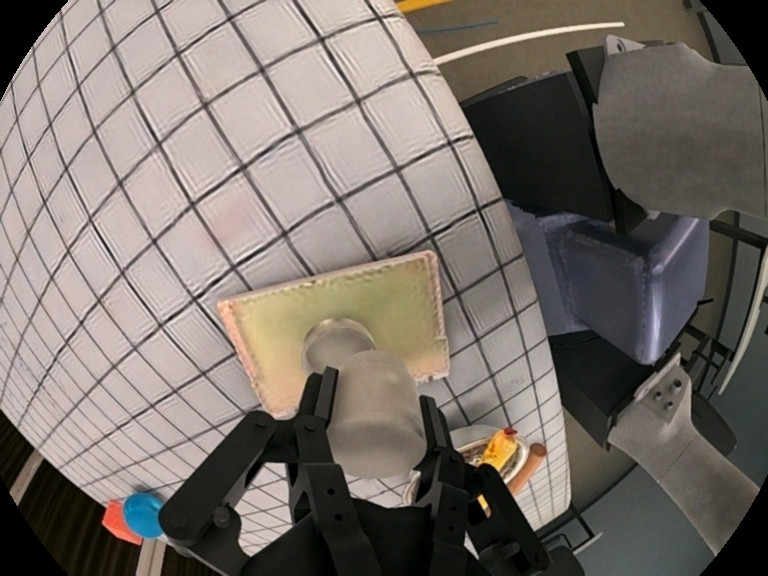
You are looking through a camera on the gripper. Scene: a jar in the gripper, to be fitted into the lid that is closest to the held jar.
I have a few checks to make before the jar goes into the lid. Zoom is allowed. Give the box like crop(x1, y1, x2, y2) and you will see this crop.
crop(250, 230, 490, 470)
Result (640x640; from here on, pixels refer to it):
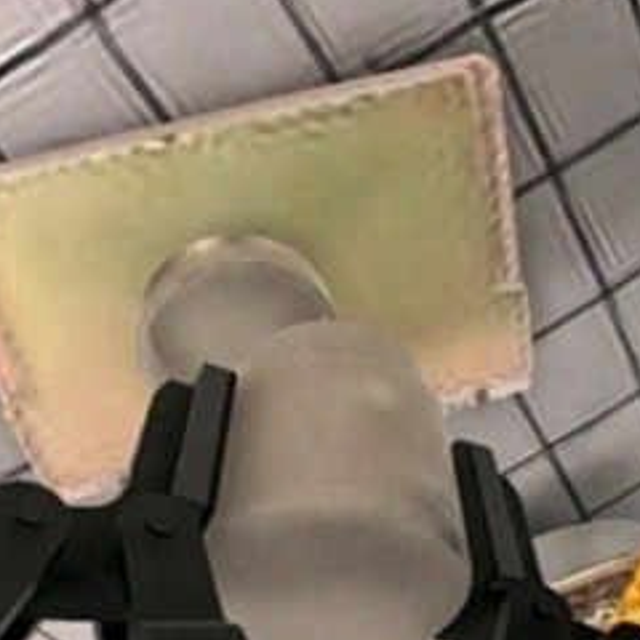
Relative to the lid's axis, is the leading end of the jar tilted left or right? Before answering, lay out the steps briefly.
Leading end at (329, 398)
50 mm back along its center line: (330, 582)
If it were straight, that would be at (381, 576)
The difference has a component of 51.0 px left
At about 5.93 px/mm, that's 51.0 / 5.93 = 8.6 mm
Its rear end leans asin(8.6 / 50) = 10° that way, so its leading end points right
Answer: Right
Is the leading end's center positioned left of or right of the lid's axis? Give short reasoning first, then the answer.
Leading end at (329, 398), lid at (238, 349)
Gap along the axis ≈ 14.8 mm
Pushed straight in, it lands at (318, 359)
Its miss has a component of 76.1 px right
Scale that way ≈ 4.34 px/mm
Offset = 76.1 / 4.34 = 17.5 mm
Answer: Right
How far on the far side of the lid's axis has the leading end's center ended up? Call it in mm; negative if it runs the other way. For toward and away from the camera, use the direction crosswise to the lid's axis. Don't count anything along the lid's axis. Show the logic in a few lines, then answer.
Leading end at (329, 398), lid at (238, 349)
Gap along the axis ≈ 14.8 mm
Pushed straight in, it lands at (318, 359)
Its miss has a component of 24.4 px away from the camera
Scale that way ≈ 3.48 px/mm
Offset = 24.4 / 3.48 = 7.0 mm
Answer: 7.0
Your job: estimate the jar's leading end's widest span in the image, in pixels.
191 px
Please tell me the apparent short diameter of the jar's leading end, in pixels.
144 px
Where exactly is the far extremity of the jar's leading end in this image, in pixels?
(340, 465)
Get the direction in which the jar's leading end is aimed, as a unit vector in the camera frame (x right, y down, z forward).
[-0.03, -0.38, 0.93]
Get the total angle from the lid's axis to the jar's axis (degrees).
10 degrees
